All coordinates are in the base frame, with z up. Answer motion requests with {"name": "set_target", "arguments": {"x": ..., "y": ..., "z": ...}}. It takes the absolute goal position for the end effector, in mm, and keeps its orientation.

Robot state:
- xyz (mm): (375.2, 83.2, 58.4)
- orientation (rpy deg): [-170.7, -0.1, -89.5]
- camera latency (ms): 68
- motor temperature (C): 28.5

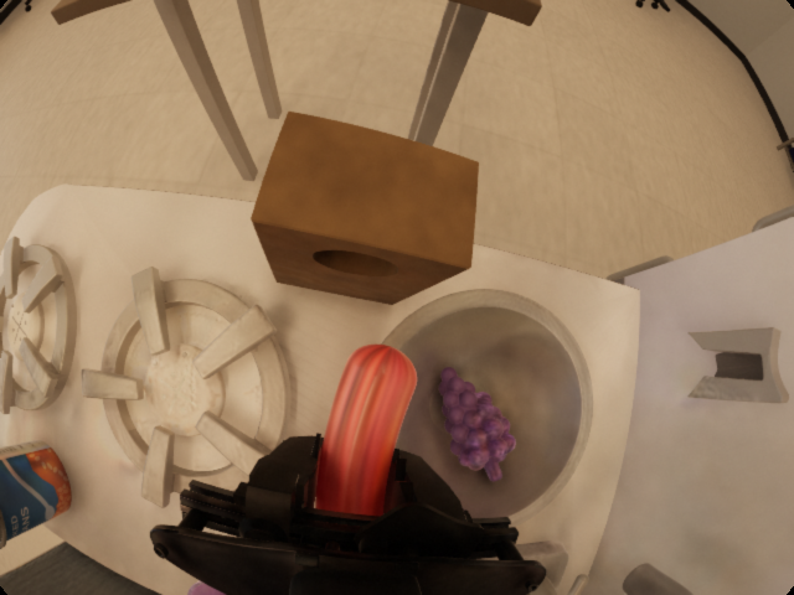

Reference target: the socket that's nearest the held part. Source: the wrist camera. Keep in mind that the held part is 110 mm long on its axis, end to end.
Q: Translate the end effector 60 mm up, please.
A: {"name": "set_target", "arguments": {"x": 375.2, "y": 83.2, "z": 118.4}}
